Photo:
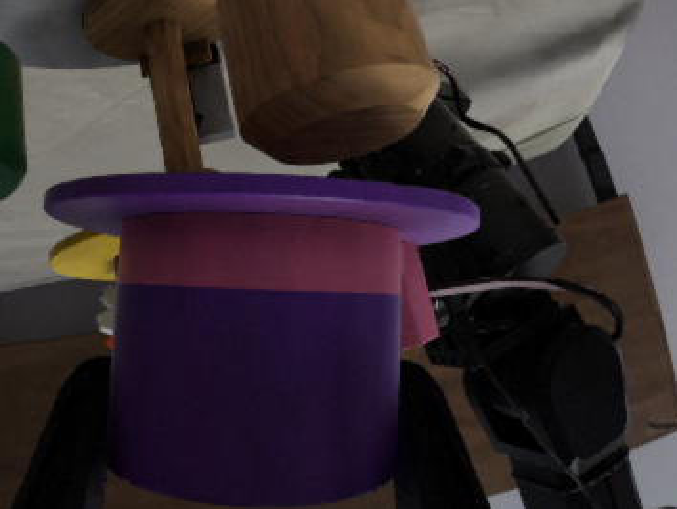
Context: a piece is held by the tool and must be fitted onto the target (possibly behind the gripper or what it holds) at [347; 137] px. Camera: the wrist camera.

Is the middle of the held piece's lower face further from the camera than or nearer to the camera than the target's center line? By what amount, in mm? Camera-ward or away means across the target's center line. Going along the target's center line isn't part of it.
0.7 mm further
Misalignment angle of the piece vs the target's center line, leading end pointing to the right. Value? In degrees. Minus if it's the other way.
+14
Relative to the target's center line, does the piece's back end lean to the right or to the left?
Left
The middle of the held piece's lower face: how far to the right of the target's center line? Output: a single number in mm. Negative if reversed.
-18.3
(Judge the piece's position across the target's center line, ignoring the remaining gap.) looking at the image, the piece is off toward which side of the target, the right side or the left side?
the left side
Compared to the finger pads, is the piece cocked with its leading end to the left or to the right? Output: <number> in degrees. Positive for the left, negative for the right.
-1
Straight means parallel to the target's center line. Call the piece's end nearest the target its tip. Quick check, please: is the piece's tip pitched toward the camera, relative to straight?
Yes
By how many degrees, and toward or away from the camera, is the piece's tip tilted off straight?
3 degrees, toward the camera.
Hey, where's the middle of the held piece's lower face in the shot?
(261, 216)
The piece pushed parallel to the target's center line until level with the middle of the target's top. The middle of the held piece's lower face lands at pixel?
(250, 162)
